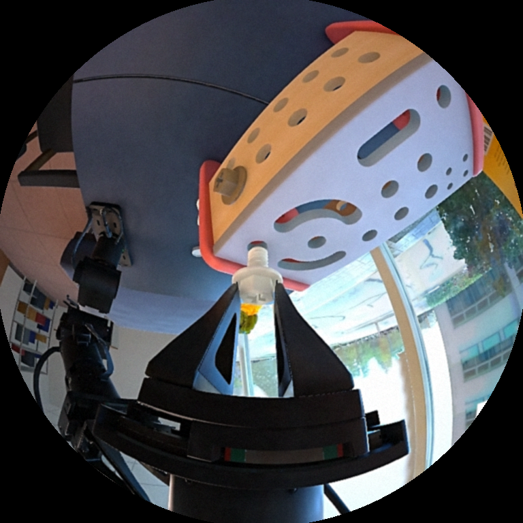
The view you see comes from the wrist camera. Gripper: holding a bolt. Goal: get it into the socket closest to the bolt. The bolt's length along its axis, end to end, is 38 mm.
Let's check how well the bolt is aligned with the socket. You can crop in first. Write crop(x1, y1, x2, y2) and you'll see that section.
crop(230, 220, 340, 330)
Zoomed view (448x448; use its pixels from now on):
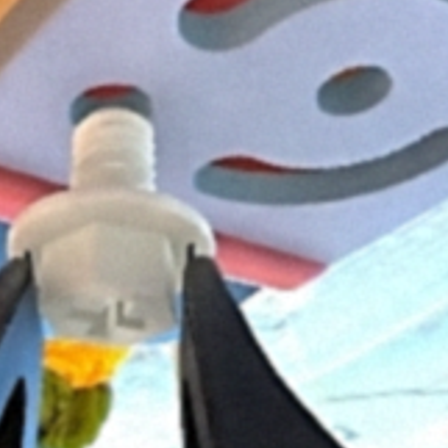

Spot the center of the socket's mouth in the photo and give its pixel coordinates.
(110, 111)

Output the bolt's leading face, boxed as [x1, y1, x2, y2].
[80, 102, 151, 149]

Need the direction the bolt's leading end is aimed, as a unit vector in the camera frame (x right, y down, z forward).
[0.01, -0.79, 0.61]

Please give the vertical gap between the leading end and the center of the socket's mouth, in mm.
4.0 mm

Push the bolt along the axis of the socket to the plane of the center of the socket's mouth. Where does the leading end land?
(113, 109)

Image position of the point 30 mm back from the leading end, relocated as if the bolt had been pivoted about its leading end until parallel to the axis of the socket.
(135, 279)

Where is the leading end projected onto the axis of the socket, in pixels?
(112, 128)

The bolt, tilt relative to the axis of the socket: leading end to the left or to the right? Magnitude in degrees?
Right, 6 degrees

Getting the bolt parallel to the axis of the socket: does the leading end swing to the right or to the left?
Left

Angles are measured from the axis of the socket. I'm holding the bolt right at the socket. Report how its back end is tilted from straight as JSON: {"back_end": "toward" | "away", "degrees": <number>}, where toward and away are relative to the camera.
{"back_end": "toward", "degrees": 6}

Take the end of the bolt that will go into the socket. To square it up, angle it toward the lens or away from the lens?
Toward the lens
